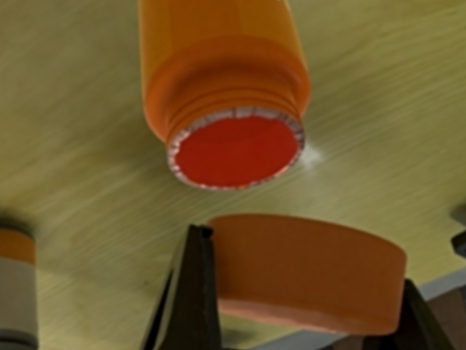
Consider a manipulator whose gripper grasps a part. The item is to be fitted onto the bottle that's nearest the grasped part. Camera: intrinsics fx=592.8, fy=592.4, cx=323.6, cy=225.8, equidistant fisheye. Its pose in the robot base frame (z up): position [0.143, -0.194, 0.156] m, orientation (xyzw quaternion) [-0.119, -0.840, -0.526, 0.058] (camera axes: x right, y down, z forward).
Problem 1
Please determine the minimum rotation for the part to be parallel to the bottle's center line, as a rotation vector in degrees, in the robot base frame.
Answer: [9, -23, 0]

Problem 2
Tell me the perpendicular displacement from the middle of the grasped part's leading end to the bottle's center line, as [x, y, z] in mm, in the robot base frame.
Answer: [13.4, 6.9, 0.0]

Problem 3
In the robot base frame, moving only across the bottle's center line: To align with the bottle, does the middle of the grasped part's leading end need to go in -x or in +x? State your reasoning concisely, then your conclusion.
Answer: Move right ≈ -12.5 mm, along [-0.99, 0.12, 0.00]
Move away from the camera ≈ 8.5 mm, along [0.12, 0.99, 0.00]
x: -12.5 × -0.99 + 8.5 × 0.12 = 13.4 mm
Final answer: +x

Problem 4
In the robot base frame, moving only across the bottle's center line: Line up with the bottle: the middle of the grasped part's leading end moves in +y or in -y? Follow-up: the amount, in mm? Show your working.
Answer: Move right ≈ -12.5 mm, along [-0.99, 0.12, 0.00]
Move away from the camera ≈ 8.5 mm, along [0.12, 0.99, 0.00]
y: -12.5 × 0.12 + 8.5 × 0.99 = 6.9 mm
Final answer: 6.9 mm +y

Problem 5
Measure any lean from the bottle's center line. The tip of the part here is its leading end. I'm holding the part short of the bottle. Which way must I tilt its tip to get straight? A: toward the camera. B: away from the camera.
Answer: B

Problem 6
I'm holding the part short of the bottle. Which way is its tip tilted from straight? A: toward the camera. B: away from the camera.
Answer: A

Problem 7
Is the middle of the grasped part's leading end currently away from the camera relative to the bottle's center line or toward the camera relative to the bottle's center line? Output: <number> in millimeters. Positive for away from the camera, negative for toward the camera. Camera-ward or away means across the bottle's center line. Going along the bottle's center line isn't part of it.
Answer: -8.5

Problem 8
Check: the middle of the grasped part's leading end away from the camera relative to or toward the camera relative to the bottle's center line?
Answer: toward

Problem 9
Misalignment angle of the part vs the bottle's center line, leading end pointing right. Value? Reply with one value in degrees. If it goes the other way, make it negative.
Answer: 21

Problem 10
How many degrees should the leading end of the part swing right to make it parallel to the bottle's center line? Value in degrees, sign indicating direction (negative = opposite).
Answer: -21
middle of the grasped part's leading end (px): (305, 244)
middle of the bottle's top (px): (238, 154)
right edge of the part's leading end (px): (406, 259)
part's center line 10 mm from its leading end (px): (299, 284)
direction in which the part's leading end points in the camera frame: [0.15, -0.96, 0.26]
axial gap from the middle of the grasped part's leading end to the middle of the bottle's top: 36.3 mm
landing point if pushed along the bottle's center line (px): (278, 127)
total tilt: 24°
